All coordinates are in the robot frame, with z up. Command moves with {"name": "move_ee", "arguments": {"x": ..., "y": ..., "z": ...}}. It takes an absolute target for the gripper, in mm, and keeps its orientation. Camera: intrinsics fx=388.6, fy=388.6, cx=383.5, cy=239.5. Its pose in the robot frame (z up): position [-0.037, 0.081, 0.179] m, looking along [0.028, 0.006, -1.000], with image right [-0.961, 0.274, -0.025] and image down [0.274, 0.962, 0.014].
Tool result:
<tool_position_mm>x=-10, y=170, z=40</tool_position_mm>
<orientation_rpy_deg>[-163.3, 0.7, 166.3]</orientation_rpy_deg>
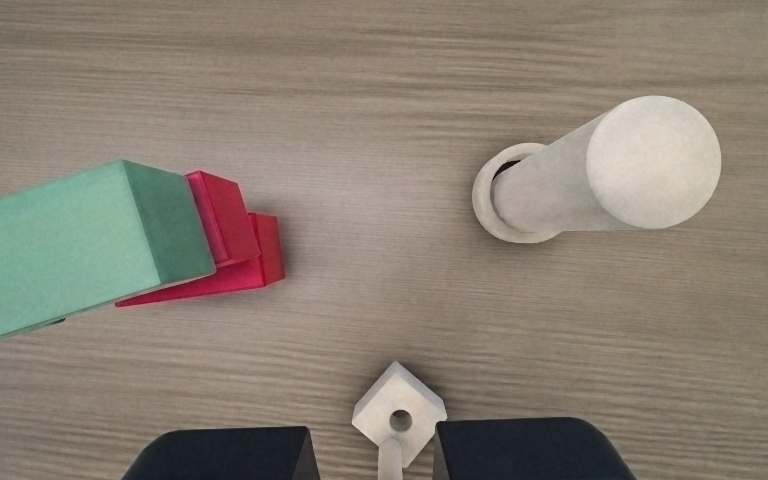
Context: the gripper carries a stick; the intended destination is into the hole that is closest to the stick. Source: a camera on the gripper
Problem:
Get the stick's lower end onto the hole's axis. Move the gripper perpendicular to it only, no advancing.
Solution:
{"name": "move_ee", "arguments": {"x": -17, "y": 162, "z": 40}}
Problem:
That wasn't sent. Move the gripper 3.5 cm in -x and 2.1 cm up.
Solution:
{"name": "move_ee", "arguments": {"x": -45, "y": 170, "z": 61}}
